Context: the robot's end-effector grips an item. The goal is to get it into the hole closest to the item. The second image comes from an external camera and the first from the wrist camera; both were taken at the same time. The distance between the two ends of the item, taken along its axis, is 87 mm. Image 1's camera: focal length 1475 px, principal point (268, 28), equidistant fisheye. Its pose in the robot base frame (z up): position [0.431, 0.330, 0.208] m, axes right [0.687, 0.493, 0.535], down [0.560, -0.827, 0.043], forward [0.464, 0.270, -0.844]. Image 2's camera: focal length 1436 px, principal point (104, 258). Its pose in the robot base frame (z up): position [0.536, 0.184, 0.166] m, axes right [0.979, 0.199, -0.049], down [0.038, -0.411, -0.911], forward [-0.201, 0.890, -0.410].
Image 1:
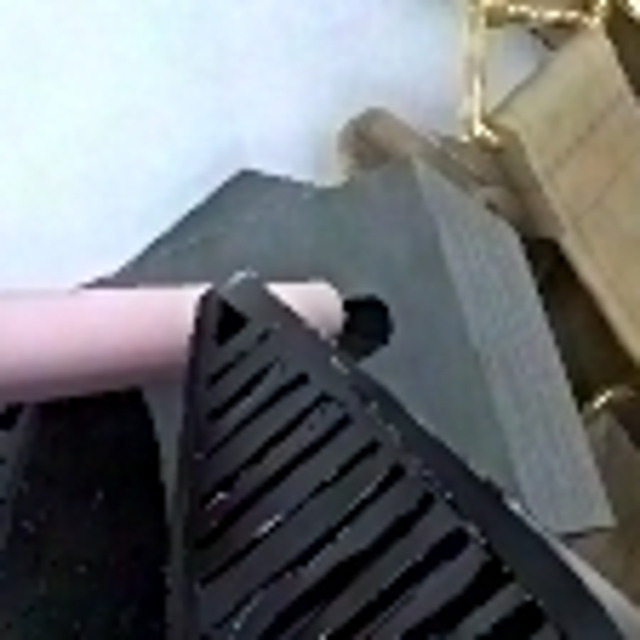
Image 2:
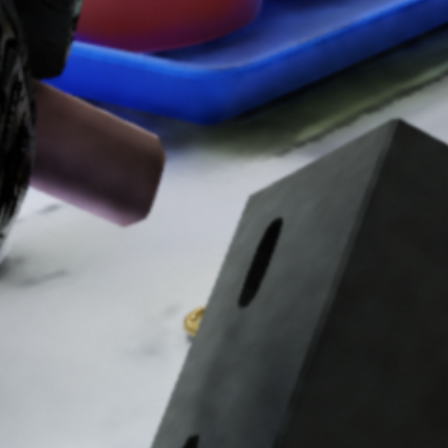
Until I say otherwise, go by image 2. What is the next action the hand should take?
Swing the item's back end 3 deg up in the image and 9 deg away from the camera, pivoting on its leading end. Move the item 2.3 mm down in the image and 0.7 mm away from the camera. Then guide it straight in.

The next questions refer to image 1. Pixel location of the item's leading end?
(291, 326)

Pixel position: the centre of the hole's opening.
(332, 337)

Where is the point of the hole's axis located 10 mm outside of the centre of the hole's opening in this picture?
(295, 326)

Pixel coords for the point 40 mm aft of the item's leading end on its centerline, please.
(34, 349)

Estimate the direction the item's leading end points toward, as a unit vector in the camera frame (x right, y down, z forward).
[0.43, 0.14, 0.89]

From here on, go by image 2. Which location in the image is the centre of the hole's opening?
(260, 262)

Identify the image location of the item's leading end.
(152, 187)

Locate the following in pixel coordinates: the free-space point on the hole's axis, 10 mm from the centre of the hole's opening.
(190, 227)

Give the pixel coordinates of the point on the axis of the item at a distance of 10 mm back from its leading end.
(81, 154)

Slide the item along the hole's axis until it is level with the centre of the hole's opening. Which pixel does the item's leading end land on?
(270, 247)

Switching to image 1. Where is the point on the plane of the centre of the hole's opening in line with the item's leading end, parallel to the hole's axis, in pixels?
(353, 345)
